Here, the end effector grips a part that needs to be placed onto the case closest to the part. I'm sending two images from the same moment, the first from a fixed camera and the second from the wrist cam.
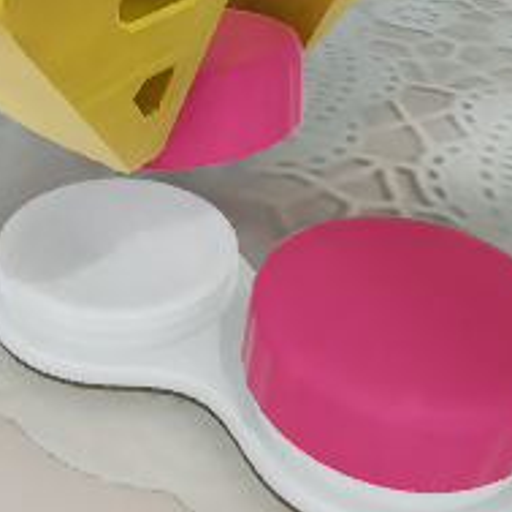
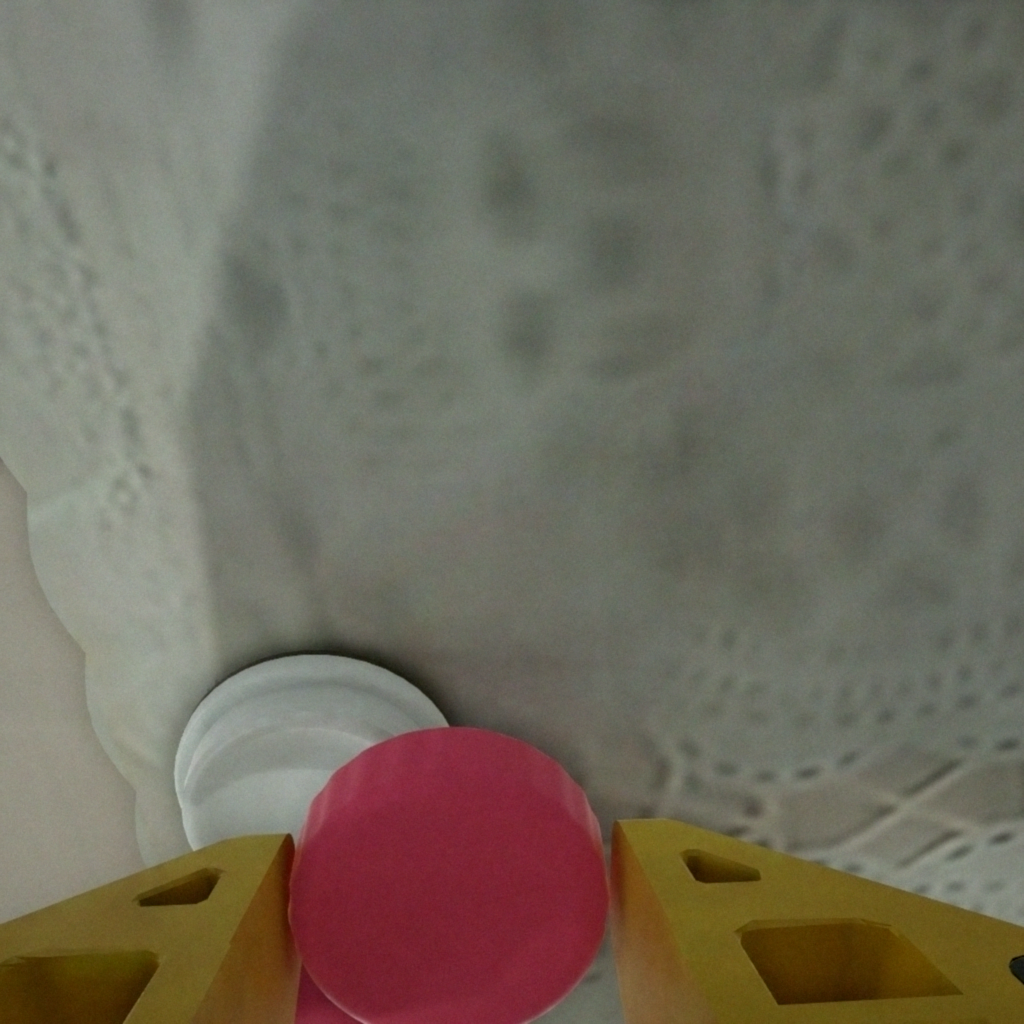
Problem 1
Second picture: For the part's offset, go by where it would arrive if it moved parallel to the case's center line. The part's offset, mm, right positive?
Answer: 14 mm
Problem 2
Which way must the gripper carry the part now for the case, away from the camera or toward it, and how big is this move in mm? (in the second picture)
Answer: Away from the camera, 4 mm.
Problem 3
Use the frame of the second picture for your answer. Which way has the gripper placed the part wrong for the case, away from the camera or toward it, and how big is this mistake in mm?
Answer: Toward the camera, 4 mm.
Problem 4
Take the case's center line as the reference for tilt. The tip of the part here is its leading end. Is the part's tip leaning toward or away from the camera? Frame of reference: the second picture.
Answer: It's leaning away from the camera.
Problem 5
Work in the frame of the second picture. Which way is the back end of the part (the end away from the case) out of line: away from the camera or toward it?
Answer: Toward it
